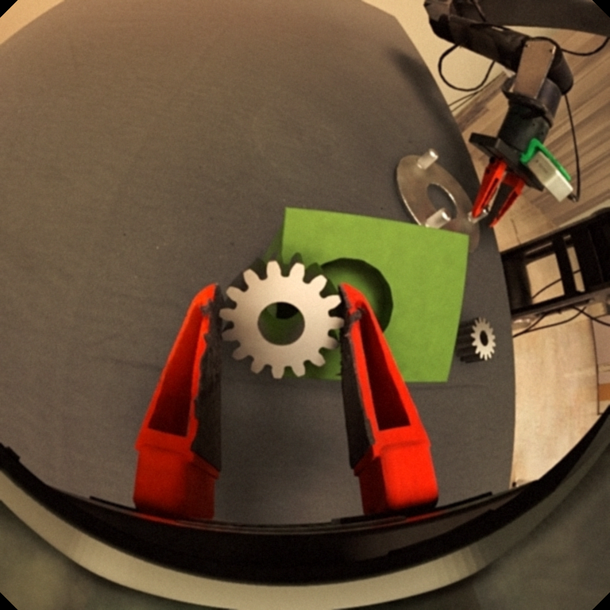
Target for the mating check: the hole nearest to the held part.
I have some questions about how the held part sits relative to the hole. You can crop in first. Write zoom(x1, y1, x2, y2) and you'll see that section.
zoom(110, 90, 470, 450)
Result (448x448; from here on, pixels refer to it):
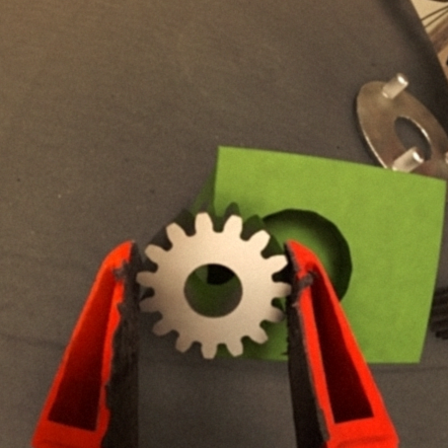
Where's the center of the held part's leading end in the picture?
(215, 263)
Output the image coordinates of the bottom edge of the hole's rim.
(293, 327)
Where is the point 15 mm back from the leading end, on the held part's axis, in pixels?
(214, 278)
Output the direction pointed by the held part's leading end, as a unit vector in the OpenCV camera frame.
[-0.04, -0.30, 0.95]
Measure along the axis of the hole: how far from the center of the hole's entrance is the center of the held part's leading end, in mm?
Hard to tell when looking along the axis: about 2 to 16 mm. A look from the side would settle it.
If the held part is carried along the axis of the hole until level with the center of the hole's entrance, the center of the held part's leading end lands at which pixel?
(216, 260)
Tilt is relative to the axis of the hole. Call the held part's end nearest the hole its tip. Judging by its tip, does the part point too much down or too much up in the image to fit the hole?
up
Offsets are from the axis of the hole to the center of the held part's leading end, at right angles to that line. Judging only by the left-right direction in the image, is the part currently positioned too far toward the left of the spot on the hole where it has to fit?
Yes
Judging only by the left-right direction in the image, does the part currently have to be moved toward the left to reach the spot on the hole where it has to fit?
No
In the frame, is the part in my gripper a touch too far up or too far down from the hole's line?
up
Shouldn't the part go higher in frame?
No
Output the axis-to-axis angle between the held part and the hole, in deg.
9
